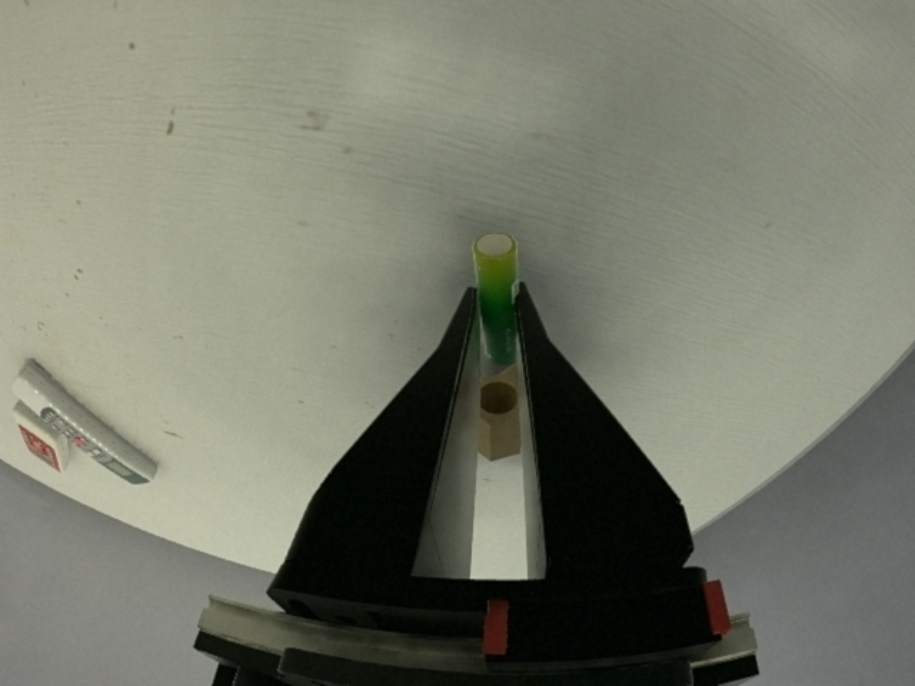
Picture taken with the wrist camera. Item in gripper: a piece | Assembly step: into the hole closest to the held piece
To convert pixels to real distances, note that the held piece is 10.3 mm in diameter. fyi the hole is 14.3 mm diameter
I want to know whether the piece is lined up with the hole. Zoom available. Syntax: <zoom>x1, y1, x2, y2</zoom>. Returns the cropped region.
<zoom>420, 260, 630, 470</zoom>
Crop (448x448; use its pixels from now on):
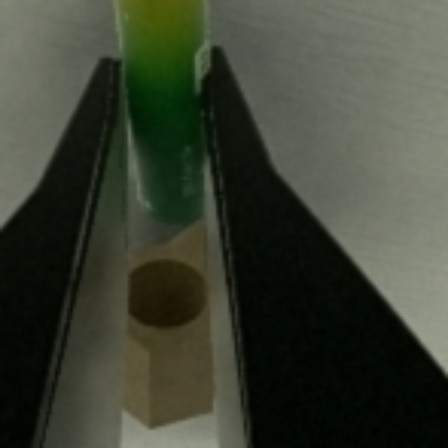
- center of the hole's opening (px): [164, 293]
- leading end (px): [175, 201]
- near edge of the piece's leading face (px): [175, 230]
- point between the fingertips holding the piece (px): [170, 137]
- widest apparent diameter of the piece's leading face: 68 px
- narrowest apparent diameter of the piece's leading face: 56 px
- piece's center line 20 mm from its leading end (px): [169, 112]
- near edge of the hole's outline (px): [164, 328]
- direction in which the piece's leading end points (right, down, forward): [0.12, 0.59, 0.80]
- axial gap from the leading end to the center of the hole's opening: 23.3 mm
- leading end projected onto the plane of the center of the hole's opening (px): [173, 300]
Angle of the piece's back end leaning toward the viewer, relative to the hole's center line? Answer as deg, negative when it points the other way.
+9
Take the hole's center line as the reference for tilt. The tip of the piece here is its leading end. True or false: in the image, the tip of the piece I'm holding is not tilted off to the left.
True
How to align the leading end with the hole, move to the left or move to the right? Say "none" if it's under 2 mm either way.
none
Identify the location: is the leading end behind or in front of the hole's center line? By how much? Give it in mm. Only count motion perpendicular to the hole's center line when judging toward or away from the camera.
in front, 1.5 mm
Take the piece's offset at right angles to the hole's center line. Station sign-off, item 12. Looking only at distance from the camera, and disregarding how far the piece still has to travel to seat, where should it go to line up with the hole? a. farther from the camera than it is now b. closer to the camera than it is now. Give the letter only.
a
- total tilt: 10°
